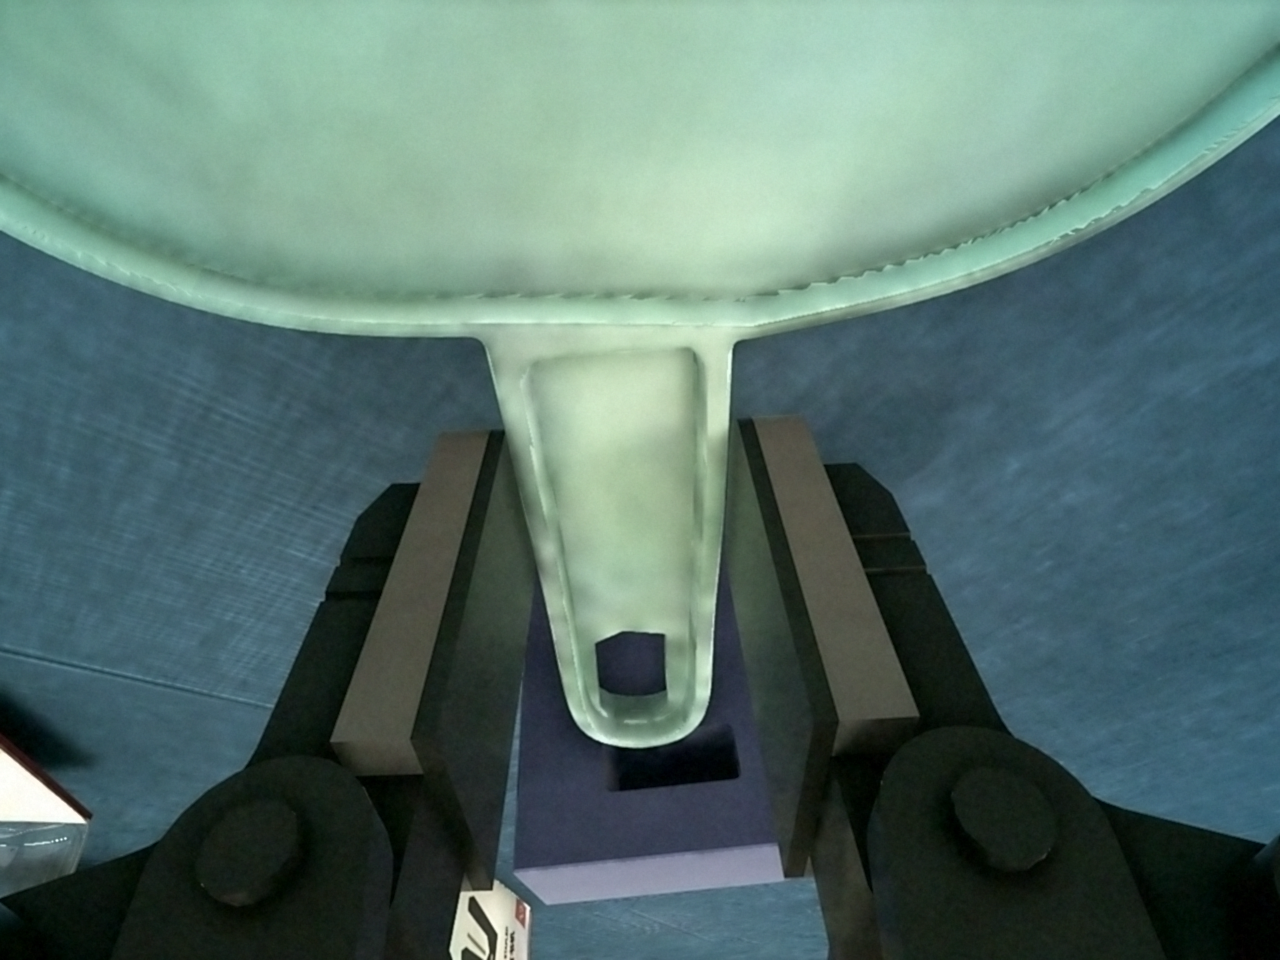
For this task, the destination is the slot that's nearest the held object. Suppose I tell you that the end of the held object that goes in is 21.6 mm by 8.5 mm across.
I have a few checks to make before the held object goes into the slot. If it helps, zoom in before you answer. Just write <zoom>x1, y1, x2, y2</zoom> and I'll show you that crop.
<zoom>370, 450, 880, 960</zoom>
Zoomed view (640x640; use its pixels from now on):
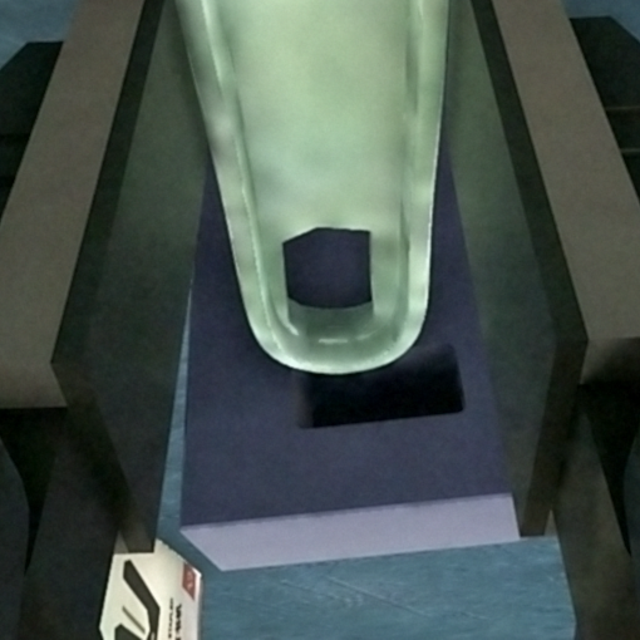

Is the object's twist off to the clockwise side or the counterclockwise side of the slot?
clockwise

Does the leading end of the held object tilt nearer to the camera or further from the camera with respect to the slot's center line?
Nearer

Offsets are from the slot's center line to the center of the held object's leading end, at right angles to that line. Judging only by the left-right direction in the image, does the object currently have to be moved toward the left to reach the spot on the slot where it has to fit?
No

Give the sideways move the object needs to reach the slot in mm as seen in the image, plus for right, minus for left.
+3.0 mm

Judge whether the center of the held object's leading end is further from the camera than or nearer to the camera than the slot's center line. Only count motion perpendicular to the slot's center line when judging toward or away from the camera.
Further

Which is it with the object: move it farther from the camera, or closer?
Move it closer to the camera, 5.7 mm.

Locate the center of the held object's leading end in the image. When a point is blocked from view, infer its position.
(339, 346)

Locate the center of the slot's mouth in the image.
(376, 385)

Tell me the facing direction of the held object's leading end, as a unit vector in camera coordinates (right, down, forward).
[0.05, 0.72, 0.70]

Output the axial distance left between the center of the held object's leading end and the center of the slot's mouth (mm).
2.1 mm

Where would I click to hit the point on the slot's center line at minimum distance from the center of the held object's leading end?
(374, 379)
